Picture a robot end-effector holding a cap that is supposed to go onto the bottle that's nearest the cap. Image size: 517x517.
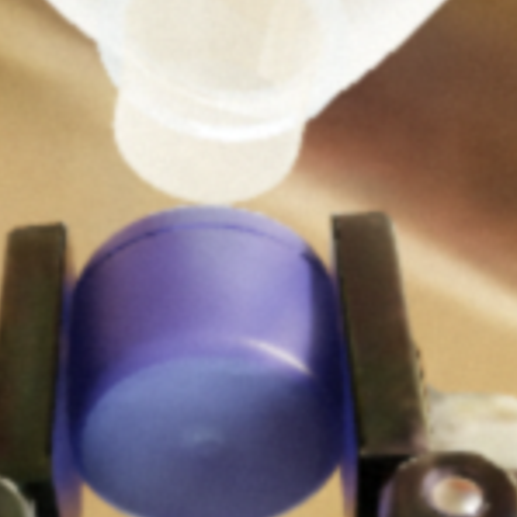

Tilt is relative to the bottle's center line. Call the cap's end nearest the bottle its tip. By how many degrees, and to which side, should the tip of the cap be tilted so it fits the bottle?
6° to the right
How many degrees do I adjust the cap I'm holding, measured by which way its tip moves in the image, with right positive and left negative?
6°
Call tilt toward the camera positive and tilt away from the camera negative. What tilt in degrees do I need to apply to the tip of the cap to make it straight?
+7°
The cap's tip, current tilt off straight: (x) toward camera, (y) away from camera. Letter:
y
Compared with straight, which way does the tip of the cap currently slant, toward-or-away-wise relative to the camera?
Away from the camera
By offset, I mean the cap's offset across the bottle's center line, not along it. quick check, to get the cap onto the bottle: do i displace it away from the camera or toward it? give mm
toward the camera, 1.5 mm
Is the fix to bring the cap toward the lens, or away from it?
Toward the lens, 1.5 mm.
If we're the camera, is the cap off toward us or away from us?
away from us
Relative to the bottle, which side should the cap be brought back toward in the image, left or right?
Left
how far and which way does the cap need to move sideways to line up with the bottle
2.9 mm left
